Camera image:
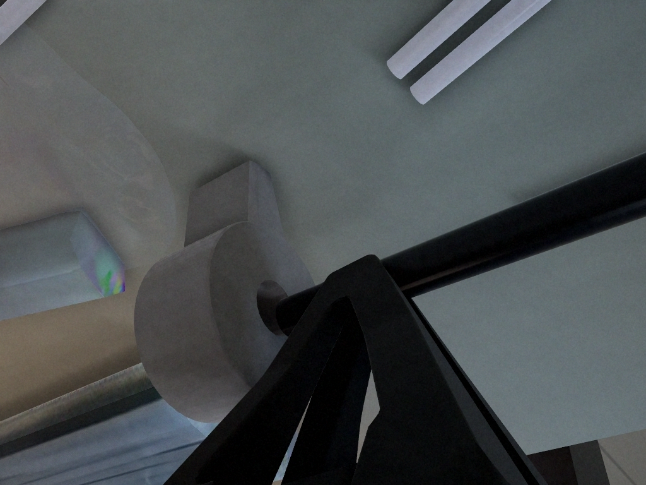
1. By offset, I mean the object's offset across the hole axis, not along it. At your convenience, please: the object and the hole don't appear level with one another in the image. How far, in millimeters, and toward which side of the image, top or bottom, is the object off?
Toward the bottom, 4.1 mm
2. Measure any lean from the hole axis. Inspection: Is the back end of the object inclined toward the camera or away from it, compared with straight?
The back end is inclined 4° toward the camera.
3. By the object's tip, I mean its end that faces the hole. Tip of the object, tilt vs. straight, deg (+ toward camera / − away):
-4°
